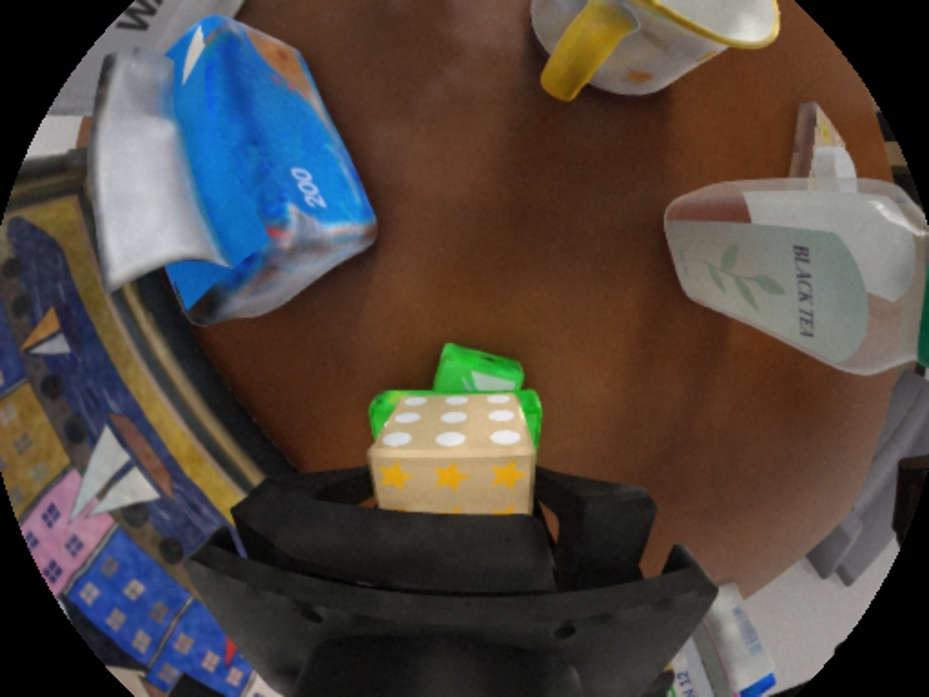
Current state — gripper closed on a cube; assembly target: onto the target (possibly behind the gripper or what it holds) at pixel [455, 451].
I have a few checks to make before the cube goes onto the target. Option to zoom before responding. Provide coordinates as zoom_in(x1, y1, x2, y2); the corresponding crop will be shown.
zoom_in(250, 320, 610, 680)
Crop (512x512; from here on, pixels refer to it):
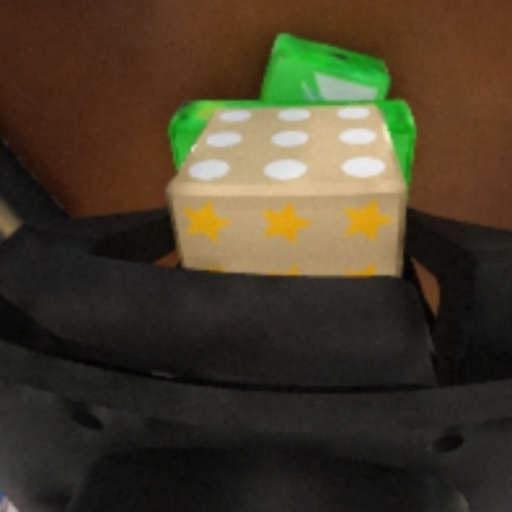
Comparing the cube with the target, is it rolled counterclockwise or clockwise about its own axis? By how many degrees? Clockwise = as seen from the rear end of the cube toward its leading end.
counterclockwise, 2 deg
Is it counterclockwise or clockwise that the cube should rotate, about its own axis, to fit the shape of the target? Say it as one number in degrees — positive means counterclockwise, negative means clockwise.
-2
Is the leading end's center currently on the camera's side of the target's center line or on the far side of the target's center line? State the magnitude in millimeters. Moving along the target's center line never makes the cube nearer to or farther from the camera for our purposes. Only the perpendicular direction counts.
camera's side, 8.1 mm
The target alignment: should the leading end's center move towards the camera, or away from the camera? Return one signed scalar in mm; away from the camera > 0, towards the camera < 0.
8.1
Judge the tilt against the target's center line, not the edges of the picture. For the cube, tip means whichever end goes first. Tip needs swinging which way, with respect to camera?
Toward the camera.
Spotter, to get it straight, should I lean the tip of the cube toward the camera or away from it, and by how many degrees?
Toward the camera, 8°
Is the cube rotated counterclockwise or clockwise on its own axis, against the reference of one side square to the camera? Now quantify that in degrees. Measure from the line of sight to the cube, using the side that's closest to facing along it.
counterclockwise, 8 deg
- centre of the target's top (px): (292, 187)
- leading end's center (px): (299, 178)
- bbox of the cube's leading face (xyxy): [214, 103, 378, 240]
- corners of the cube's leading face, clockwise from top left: (214, 107), (378, 103), (376, 238), (231, 240)
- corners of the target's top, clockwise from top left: (169, 129), (414, 130), (402, 232), (189, 230)
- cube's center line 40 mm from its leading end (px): (292, 250)
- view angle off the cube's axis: 29 deg
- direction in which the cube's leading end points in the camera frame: [0.04, -0.20, 0.98]
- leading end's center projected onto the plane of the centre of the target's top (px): (300, 169)
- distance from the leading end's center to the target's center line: 8.4 mm
